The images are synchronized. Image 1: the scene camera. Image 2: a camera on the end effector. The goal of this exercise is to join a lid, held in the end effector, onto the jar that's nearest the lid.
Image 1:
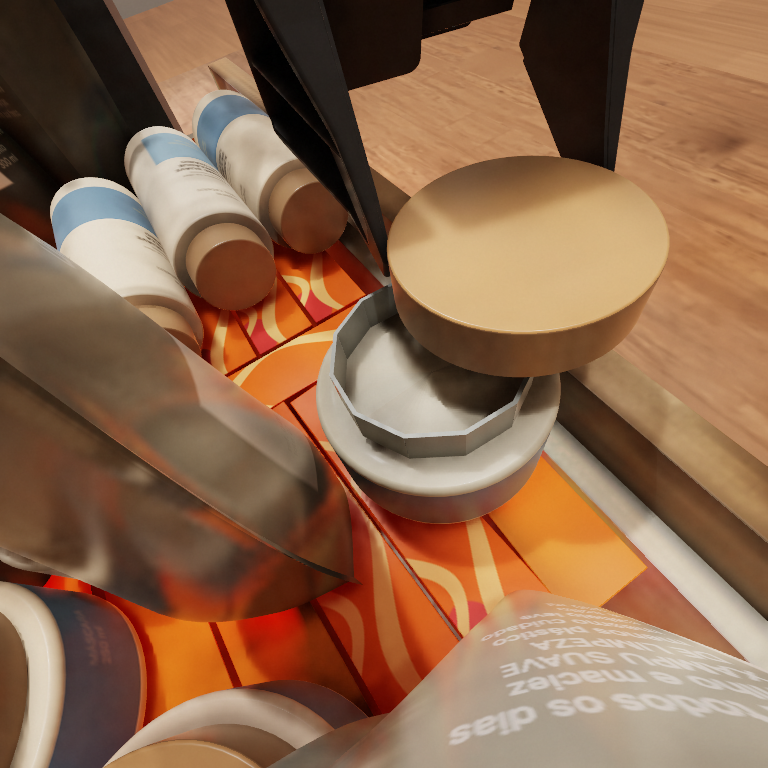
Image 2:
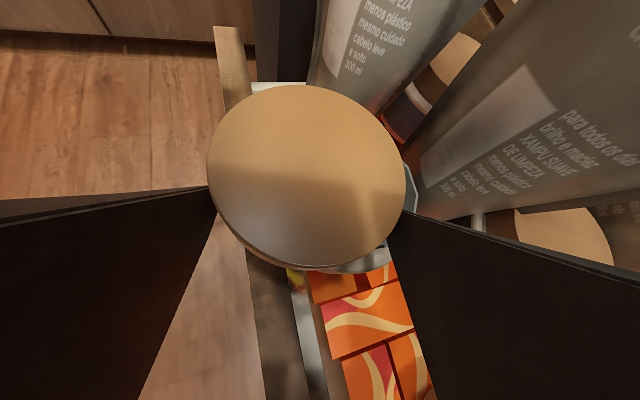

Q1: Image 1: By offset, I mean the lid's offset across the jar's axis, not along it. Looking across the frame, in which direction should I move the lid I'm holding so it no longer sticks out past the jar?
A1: To the left.
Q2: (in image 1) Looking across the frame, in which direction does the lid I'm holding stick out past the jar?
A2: To the right.
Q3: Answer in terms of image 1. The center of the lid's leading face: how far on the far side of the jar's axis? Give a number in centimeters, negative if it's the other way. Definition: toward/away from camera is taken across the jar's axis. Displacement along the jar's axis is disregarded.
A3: +1.9
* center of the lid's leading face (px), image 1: (511, 279)
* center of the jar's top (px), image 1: (428, 344)
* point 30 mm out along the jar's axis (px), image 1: (421, 277)
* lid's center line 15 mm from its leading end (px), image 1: (516, 241)
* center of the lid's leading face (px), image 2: (307, 183)
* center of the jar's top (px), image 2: (361, 186)
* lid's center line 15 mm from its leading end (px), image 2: (314, 168)
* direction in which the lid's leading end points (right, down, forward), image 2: [-0.23, 0.32, 0.92]
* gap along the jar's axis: 1.1 cm
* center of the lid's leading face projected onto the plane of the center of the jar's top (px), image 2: (304, 191)
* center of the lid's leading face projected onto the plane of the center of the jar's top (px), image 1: (508, 302)
